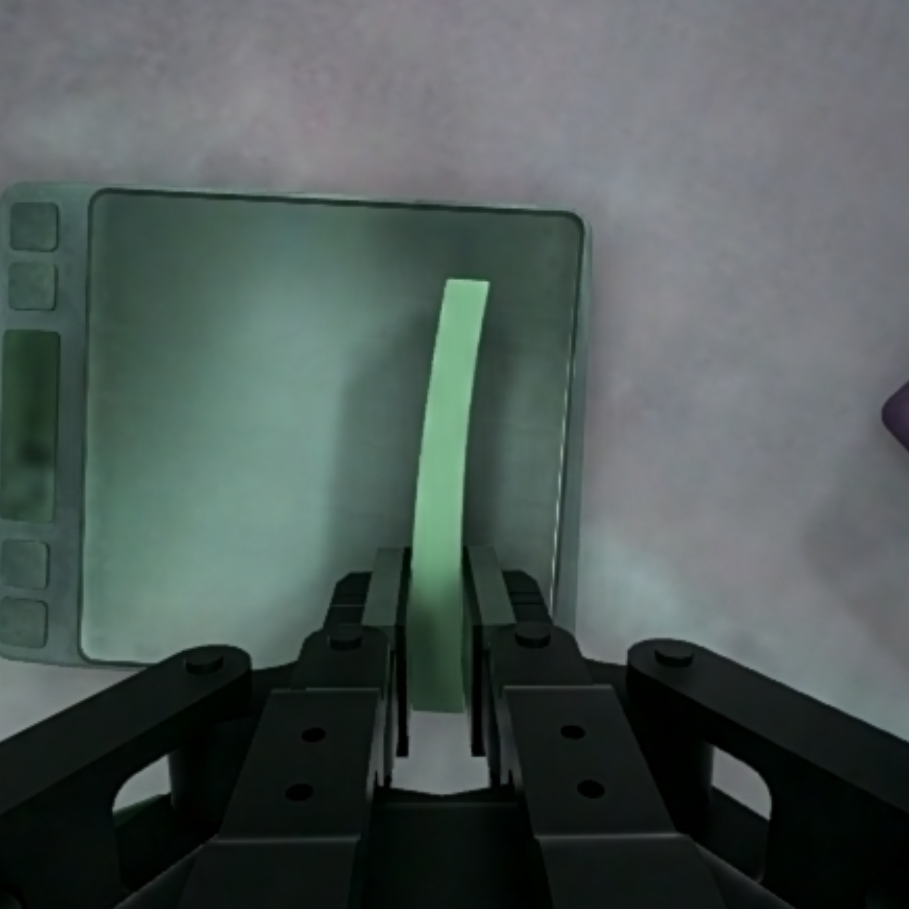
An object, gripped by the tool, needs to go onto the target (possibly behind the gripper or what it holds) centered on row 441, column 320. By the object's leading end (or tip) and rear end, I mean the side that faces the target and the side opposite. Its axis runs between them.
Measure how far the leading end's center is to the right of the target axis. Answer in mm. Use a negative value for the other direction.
25
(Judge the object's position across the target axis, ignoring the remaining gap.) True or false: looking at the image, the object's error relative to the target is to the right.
True
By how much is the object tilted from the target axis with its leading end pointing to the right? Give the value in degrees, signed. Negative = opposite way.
-2.5
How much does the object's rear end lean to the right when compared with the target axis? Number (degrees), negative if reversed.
2.5
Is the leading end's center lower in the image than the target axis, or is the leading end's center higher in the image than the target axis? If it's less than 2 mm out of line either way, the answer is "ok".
lower
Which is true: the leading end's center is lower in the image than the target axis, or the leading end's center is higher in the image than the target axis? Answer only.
lower
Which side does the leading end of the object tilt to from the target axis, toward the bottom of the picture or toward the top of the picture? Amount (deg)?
up, 3.7°
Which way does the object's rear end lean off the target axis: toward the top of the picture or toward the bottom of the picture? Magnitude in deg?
down, 3.7°
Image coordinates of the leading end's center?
(444, 486)
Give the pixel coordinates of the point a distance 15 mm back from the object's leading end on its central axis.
(445, 498)
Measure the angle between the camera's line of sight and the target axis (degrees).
10.1°
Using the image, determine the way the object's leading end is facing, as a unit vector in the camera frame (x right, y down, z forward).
[-0.01, -0.09, 1.00]
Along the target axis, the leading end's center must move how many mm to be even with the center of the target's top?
Unclear when looking along the axis: probably 0 to 13 mm. A look from the side would settle it.
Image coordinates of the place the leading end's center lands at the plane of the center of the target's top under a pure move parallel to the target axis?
(444, 484)
